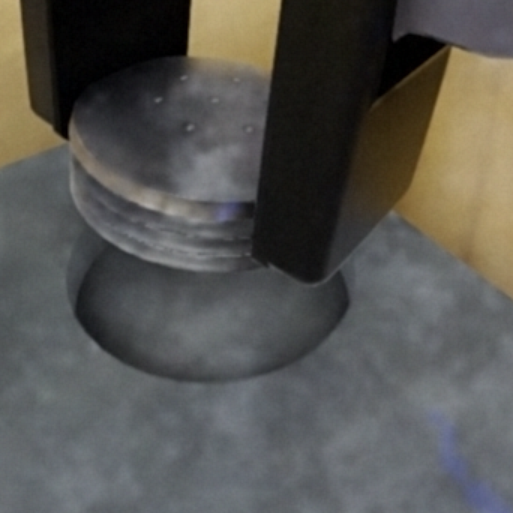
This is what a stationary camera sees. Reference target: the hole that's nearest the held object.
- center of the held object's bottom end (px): (203,179)
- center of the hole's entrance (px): (210,262)
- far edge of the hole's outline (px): (206,174)

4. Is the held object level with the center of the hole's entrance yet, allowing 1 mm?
no
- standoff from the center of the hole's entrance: 12 mm
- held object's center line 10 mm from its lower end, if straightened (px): (200,106)
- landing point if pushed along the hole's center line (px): (206,252)

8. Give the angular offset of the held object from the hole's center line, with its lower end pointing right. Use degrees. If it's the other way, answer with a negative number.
-8

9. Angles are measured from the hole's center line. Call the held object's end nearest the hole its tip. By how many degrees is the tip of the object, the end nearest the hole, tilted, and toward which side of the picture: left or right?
8° to the left

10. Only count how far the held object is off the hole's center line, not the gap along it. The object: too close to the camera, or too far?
Too far

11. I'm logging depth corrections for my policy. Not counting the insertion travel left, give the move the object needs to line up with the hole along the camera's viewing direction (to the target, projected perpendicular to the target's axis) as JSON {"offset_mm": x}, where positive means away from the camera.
{"offset_mm": -2}
